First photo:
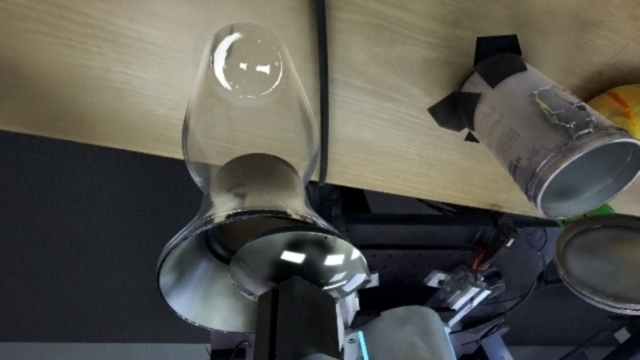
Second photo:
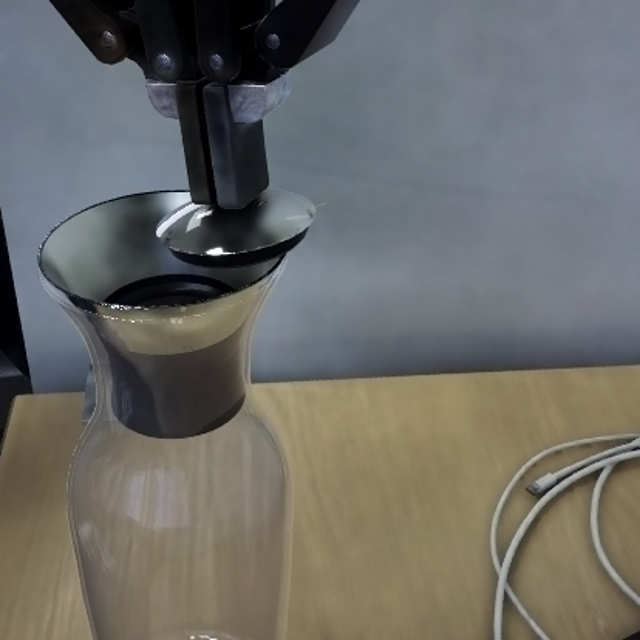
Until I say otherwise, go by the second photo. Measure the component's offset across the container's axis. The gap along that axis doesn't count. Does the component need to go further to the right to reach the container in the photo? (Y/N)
N
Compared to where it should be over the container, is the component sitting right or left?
right
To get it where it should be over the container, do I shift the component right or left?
left
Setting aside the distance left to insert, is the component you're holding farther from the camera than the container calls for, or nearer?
Nearer
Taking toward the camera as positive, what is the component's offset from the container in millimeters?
10.3 mm
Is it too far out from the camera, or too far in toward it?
Too far in toward the camera, 10.3 mm.
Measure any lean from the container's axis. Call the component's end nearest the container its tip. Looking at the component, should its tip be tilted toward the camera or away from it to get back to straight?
away
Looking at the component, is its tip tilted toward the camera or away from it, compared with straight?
toward
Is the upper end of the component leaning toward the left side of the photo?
Yes
